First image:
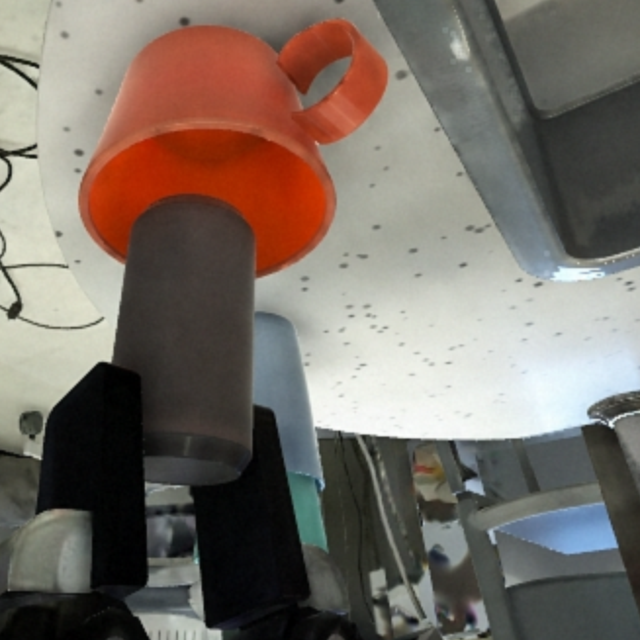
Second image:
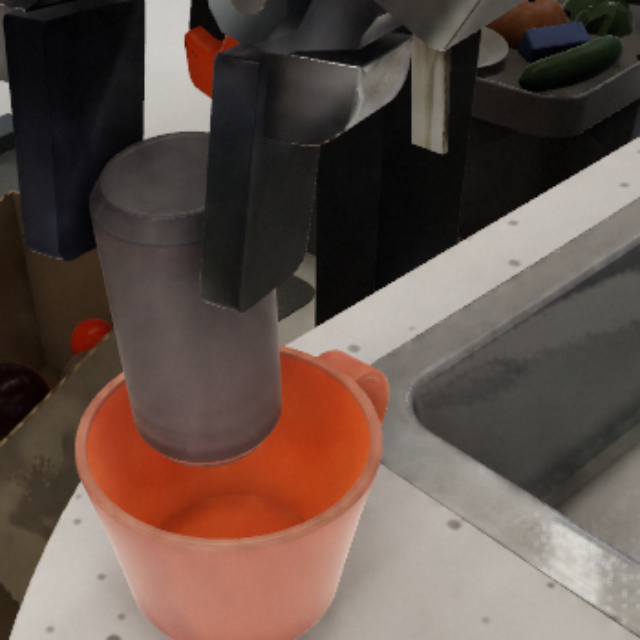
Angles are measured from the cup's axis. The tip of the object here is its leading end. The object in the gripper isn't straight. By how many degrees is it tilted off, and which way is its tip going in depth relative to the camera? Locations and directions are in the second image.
4°, tip away from the camera
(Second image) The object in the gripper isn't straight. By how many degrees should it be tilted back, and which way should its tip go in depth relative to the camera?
4°, tip toward the camera
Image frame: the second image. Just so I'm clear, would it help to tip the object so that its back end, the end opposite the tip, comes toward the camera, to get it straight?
No
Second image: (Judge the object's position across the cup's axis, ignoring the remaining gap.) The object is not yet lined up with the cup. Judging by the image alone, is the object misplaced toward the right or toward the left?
Toward the left
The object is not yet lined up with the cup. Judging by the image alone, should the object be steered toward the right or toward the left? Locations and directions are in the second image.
Toward the right
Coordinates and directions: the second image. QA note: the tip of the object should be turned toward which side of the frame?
Left
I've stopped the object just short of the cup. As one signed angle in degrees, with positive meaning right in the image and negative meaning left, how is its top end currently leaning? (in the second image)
-3°
